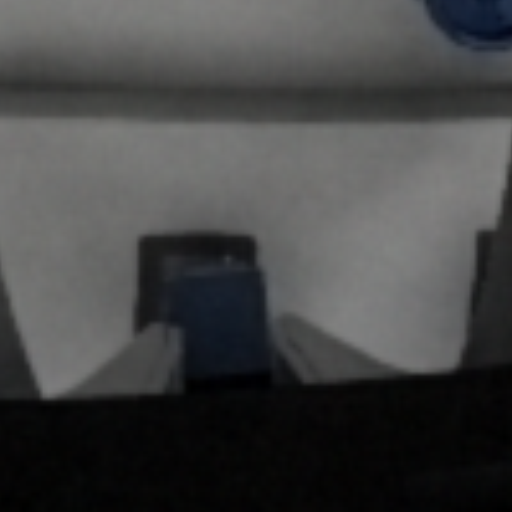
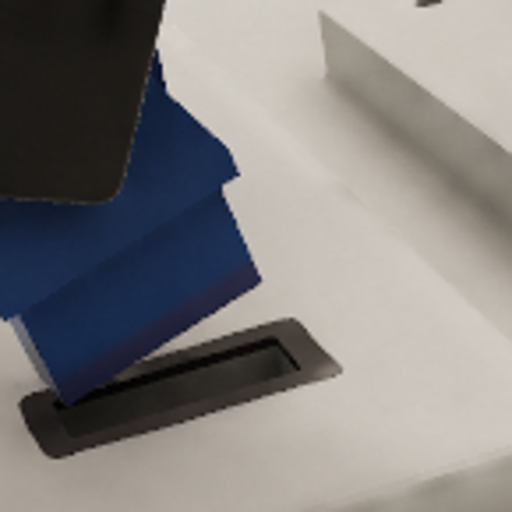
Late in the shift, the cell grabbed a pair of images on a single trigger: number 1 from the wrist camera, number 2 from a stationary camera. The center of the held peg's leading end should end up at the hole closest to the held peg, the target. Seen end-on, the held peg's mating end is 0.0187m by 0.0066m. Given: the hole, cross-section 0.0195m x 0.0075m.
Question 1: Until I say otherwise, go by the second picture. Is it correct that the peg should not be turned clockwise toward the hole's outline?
No
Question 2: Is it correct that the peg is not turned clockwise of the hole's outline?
Yes
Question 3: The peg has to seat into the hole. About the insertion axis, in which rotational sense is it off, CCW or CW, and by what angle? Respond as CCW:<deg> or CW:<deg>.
CCW:8
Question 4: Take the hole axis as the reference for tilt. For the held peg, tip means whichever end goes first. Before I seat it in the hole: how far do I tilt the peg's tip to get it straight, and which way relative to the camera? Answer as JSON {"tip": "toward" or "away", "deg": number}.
{"tip": "toward", "deg": 4}
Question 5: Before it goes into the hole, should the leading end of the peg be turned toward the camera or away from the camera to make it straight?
toward
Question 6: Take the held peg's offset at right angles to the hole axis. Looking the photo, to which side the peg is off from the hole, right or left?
Left
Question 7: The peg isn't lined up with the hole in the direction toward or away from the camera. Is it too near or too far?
Too far
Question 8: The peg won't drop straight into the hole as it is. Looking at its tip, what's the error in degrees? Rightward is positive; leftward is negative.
+12°
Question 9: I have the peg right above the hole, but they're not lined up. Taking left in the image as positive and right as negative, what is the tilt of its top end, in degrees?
12°
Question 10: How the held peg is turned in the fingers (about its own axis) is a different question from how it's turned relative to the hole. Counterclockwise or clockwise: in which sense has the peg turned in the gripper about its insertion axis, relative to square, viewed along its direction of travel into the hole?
Counterclockwise
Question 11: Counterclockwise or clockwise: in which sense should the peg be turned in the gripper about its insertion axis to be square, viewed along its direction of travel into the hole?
Clockwise
